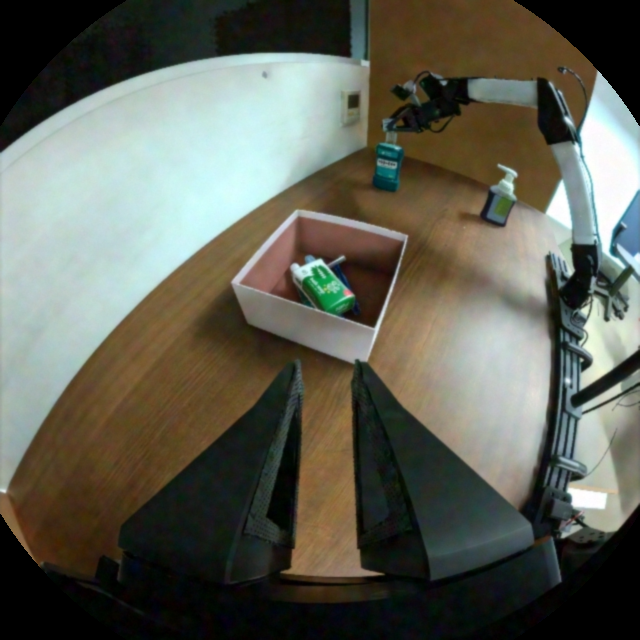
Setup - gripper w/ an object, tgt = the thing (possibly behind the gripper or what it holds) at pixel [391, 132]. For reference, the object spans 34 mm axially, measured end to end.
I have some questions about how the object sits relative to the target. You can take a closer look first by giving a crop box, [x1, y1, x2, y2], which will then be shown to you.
[340, 60, 440, 160]
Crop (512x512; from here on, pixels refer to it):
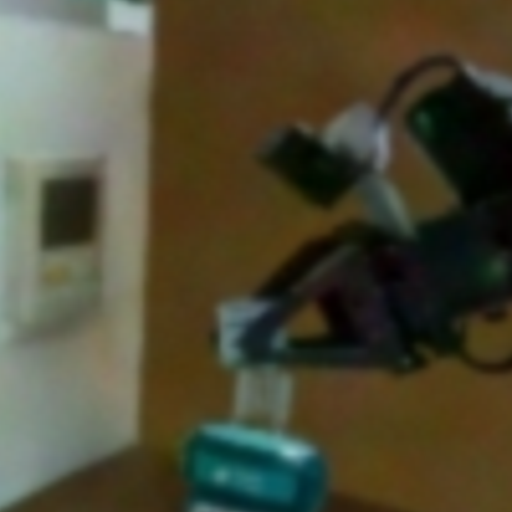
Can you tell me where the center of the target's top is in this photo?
[265, 373]
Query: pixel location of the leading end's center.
[255, 364]
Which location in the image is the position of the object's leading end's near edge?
[254, 370]
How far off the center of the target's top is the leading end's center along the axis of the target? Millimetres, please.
Can't tell exactly at this size: roughly 0 to 27 mm. A closer look would help.
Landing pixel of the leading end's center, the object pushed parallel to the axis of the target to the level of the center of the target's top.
[254, 371]
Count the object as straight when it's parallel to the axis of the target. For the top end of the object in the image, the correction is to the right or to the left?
right
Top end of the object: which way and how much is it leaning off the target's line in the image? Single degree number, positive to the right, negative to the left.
-9.4°
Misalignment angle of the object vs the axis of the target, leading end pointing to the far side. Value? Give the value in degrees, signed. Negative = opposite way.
-0.7
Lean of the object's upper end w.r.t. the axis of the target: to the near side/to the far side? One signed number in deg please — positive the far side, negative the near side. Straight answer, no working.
0.7
